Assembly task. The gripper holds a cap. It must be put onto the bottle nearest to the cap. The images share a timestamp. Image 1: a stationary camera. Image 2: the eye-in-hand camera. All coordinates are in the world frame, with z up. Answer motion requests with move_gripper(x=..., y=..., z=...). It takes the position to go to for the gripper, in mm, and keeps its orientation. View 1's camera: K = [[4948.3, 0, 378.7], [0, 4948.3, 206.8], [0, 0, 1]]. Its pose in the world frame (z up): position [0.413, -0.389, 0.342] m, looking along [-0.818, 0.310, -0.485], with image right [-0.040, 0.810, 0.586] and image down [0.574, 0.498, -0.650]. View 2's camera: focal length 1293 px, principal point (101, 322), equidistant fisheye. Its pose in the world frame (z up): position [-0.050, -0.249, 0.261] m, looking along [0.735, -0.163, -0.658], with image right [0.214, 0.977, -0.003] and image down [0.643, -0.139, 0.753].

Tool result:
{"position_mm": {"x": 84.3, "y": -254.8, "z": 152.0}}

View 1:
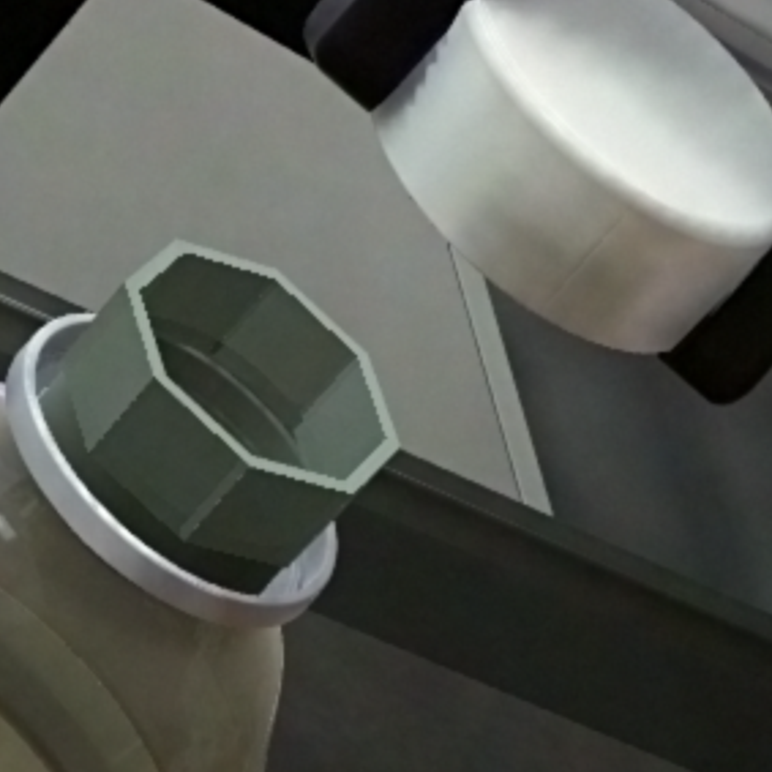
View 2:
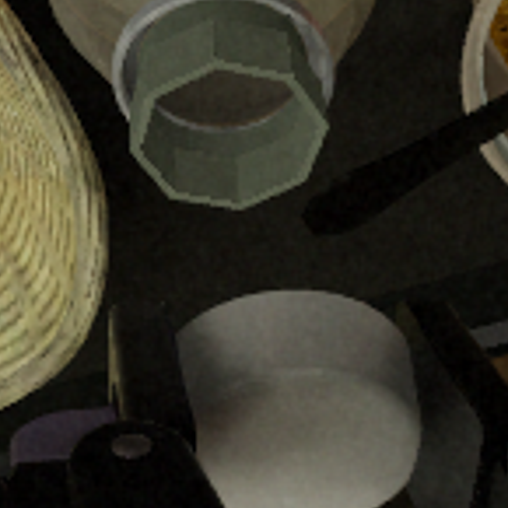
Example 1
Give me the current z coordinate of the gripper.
152.0
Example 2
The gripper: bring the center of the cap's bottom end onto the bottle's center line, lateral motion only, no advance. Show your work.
Now at {"x": 84.3, "y": -254.8, "z": 152.0}
Move by {"x": -11.7, "y": -3.2, "z": 0.0}
x: 84.3 - 11.7 = 72.6
y: -254.8 - 3.2 = -258.0
z: 152.0 + 0.0 = 152.0
Final answer: move_gripper(x=72.6, y=-258.0, z=152.0)
